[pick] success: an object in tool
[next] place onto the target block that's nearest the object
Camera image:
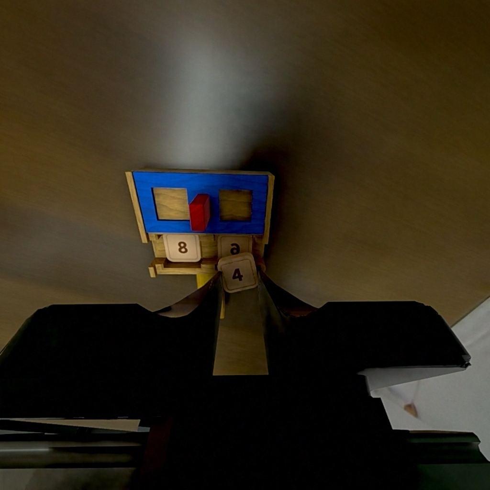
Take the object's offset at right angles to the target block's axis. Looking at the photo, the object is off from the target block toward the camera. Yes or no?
No
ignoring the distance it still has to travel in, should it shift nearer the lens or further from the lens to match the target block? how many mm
nearer the lens, 14.0 mm
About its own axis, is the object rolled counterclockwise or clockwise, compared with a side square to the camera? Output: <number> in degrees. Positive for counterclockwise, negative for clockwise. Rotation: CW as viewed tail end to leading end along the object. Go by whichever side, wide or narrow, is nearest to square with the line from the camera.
16
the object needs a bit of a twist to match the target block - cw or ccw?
cw
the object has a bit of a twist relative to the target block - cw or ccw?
ccw
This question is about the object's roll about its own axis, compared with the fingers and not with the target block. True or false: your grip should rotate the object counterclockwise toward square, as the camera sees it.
False
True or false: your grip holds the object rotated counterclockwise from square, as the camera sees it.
True
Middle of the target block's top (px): (234, 249)
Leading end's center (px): (238, 270)
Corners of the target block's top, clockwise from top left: (216, 232), (253, 233), (251, 263), (217, 263)
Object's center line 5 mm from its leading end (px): (238, 273)
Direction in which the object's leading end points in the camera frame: [-0.02, -0.31, 0.95]
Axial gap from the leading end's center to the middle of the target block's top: 10.1 mm
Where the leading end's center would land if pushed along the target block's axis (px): (238, 263)
